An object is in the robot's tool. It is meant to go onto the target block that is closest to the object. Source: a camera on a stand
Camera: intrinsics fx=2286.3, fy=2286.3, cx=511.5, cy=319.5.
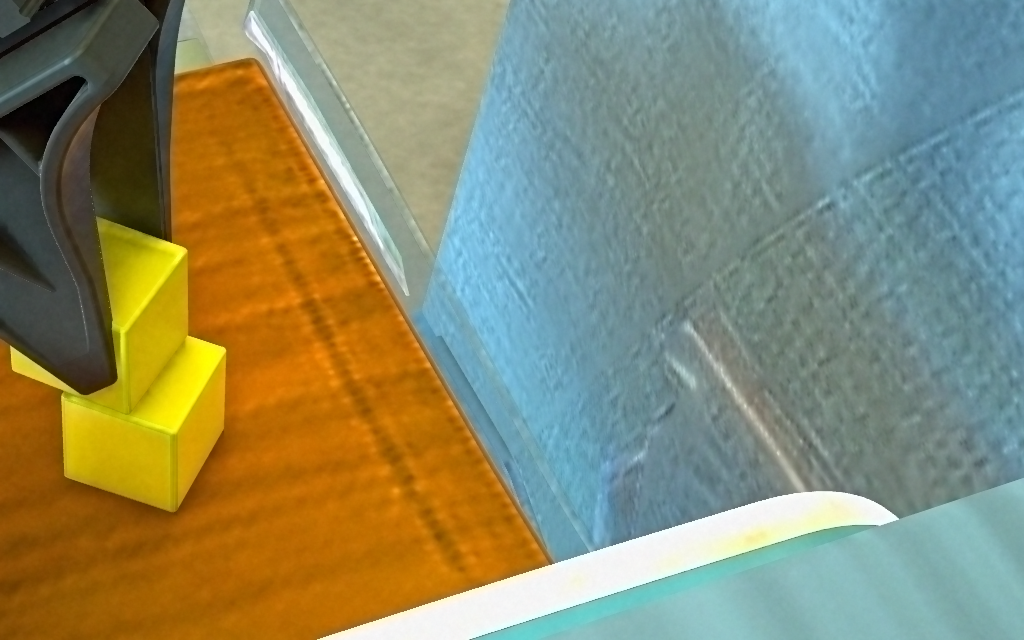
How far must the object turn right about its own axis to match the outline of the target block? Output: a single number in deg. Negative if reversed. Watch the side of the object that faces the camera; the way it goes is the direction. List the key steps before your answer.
Across its bottom, its midline runs from [42, 330] to [160, 375]
Matched to the target block, that would run from [40, 333] to [162, 372]
So it's rolled about 4° left
Answer: 4
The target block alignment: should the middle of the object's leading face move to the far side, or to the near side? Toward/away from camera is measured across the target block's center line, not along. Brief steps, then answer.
Bottom at [101, 352], target block at [144, 370]
Gap along the axis ≈ 1.0 mm
Pushed straight on, it lands at [101, 355]
Its miss has a component of 16.6 px to the far side
Scale that way ≈ 3.2 px/mm
Offset = 16.6 / 3.2 = 5.2 mm
Answer: Near side
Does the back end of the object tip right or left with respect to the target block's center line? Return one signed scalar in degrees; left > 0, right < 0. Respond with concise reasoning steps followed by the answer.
Bottom at [101, 352]
10 mm back along its center line: [99, 323]
If it were straight, that would be at [100, 323]
The difference has a component of 0.5 px left
At about 4.45 px/mm, that's 0.5 / 4.45 = 0.1 mm
Its back end leans asin(0.1 / 10) = 1° that way, so its bottom points right
Answer: 1
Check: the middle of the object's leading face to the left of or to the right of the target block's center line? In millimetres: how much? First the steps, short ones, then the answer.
Bottom at [101, 352], target block at [144, 370]
Gap along the axis ≈ 1.0 mm
Pushed straight on, it lands at [101, 355]
Its miss has a component of 42.9 px left
Scale that way ≈ 4.38 px/mm
Offset = 42.9 / 4.38 = 9.8 mm
Answer: 9.8 mm left
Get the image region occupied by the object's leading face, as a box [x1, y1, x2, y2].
[10, 289, 189, 418]
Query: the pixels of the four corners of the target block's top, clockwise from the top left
[115, 309], [228, 346], [175, 434], [58, 396]
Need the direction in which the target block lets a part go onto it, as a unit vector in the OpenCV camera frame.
[-0.10, 0.69, 0.72]
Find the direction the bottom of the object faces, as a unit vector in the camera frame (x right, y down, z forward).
[-0.09, 0.67, 0.74]
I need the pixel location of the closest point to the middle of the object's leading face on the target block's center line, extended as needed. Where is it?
[144, 368]
